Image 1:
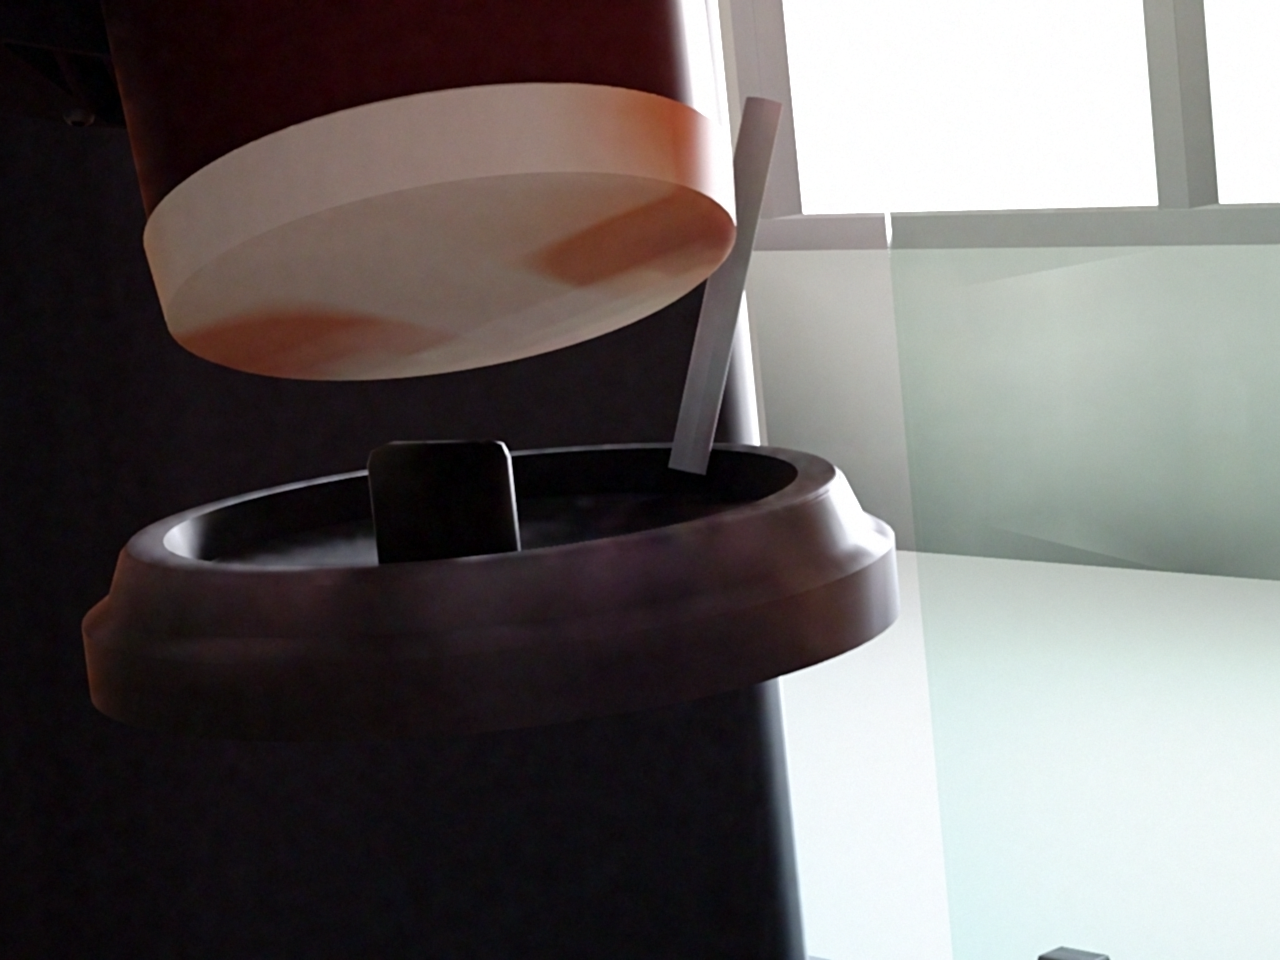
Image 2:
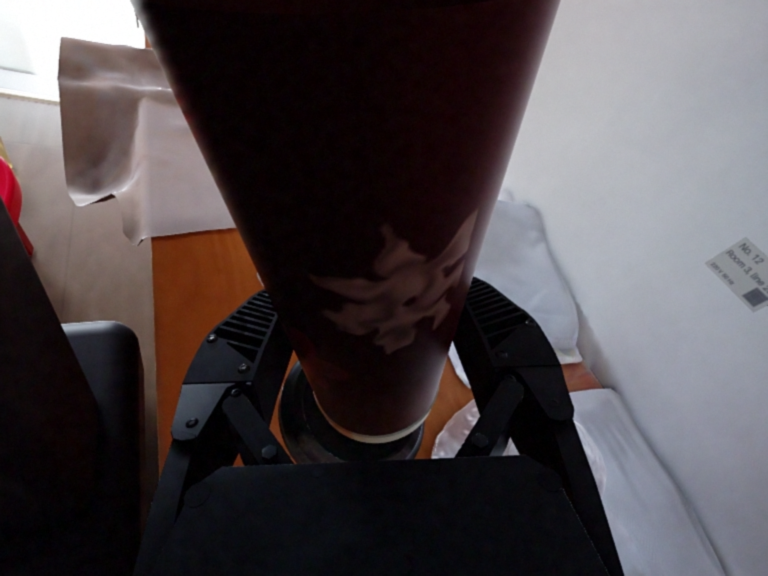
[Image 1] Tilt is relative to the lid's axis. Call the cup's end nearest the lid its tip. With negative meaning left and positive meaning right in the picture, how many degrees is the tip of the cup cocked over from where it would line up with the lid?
3.3°
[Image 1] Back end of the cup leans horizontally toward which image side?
Left
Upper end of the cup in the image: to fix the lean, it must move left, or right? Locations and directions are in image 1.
right
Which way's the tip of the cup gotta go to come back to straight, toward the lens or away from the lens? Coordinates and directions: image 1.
Away
